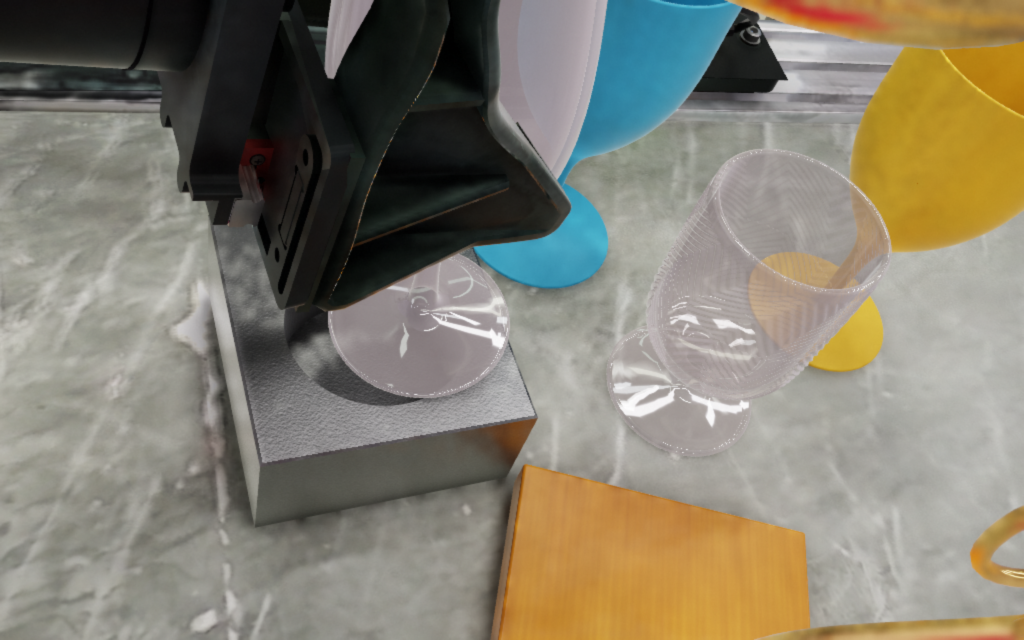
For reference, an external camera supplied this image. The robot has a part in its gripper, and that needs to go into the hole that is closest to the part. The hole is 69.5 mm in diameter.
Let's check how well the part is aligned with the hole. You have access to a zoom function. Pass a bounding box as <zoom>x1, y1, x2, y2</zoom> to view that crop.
<zoom>170, 90, 630, 550</zoom>
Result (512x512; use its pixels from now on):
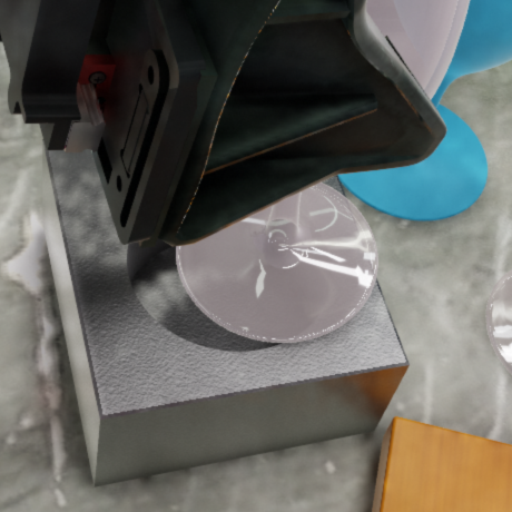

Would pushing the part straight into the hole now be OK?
Not yet. Tilt the part's top 4° to the right and 3° away from the viewer, pivoting on its bottom. Shift the part 14 mm to the left and 3 mm toward the viewer. Then push it straight in.
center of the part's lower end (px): (278, 255)
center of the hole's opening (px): (232, 262)
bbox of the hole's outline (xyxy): [127, 182, 332, 350]
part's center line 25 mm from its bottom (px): (284, 213)
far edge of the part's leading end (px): (297, 178)
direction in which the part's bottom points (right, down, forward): [-0.17, 0.54, 0.82]
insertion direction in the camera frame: [-0.24, 0.57, 0.78]
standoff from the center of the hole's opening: 6 mm
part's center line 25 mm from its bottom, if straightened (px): (291, 210)
